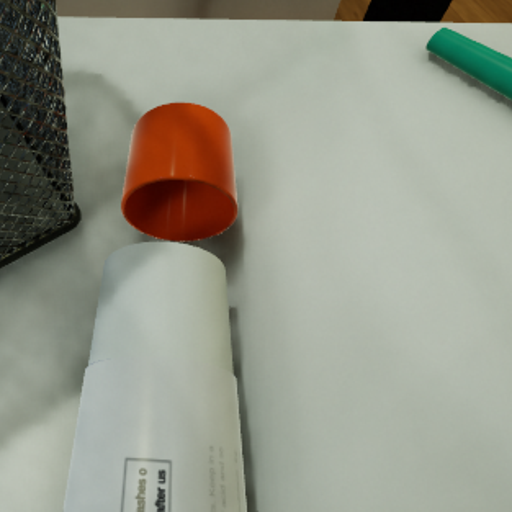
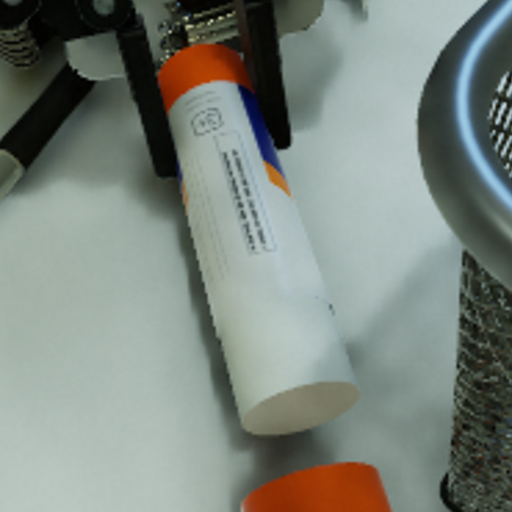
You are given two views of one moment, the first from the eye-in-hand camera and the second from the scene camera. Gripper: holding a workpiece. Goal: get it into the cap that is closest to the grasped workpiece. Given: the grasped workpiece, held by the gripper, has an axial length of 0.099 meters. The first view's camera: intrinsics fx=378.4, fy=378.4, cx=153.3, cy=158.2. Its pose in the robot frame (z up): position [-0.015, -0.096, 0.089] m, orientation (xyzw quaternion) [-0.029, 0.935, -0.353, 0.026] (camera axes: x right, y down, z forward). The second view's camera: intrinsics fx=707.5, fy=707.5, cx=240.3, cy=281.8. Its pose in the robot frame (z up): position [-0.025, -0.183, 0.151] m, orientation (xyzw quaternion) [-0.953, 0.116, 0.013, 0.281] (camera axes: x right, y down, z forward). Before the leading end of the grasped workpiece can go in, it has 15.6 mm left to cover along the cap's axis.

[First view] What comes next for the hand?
Move the workpiece 2.6 mm right and 1.7 mm farther from the camera. Then guide it straight in.
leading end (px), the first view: (164, 272)
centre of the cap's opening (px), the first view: (178, 213)
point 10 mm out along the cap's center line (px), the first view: (177, 252)
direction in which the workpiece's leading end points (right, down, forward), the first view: [0.06, -0.74, 0.67]
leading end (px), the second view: (301, 409)
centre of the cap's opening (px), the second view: (309, 490)
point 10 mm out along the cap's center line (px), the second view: (296, 441)
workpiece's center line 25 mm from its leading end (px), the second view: (270, 306)
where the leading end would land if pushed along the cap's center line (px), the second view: (322, 484)
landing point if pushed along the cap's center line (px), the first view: (167, 208)
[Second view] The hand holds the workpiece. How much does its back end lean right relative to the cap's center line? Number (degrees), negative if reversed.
-1
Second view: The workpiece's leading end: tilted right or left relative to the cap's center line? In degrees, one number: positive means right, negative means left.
1
